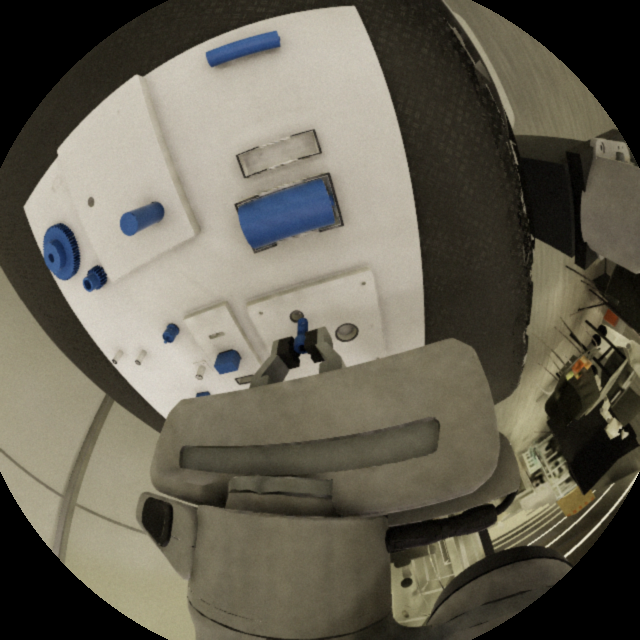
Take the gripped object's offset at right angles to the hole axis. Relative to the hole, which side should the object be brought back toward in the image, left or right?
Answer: Left
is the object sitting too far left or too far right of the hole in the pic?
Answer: too far right
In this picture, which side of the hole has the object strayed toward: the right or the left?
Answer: It has strayed toward the right.
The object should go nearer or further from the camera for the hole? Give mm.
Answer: Further, 6 mm.
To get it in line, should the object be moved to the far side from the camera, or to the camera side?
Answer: To the far side from the camera, 6 mm.
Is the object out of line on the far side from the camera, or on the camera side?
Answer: On the camera side, 6 mm.
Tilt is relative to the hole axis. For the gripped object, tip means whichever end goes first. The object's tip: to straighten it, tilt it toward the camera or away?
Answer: Away, by 8.3°.
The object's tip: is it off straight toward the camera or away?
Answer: Toward, by 8.3°.
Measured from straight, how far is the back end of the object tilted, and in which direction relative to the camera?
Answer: 8.3°, away from the camera
